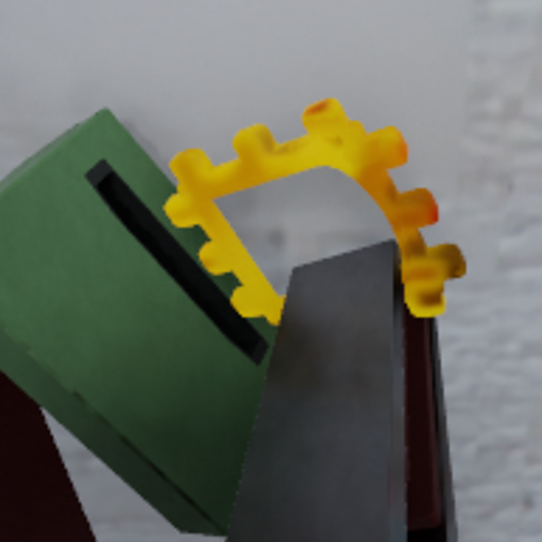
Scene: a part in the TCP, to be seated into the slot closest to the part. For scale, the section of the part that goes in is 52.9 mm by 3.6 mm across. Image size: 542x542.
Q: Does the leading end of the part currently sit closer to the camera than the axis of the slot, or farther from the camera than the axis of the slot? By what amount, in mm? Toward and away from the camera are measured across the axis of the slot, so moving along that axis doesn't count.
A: 0.3 mm closer
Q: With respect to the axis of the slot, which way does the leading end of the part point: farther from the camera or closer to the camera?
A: closer
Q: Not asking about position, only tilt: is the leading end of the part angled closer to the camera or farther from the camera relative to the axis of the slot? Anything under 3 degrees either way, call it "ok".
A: closer
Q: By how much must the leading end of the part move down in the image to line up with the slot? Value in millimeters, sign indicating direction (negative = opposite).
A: 0.3
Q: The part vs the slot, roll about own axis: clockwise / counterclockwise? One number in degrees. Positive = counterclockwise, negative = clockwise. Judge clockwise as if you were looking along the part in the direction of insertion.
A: 0.9
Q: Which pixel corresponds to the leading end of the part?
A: (205, 261)
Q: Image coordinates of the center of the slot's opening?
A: (183, 269)
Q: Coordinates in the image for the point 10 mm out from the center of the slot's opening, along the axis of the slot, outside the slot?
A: (211, 260)
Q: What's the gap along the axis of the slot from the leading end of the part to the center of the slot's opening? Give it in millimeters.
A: 8.5 mm
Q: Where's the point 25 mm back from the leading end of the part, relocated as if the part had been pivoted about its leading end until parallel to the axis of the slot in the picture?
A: (286, 237)
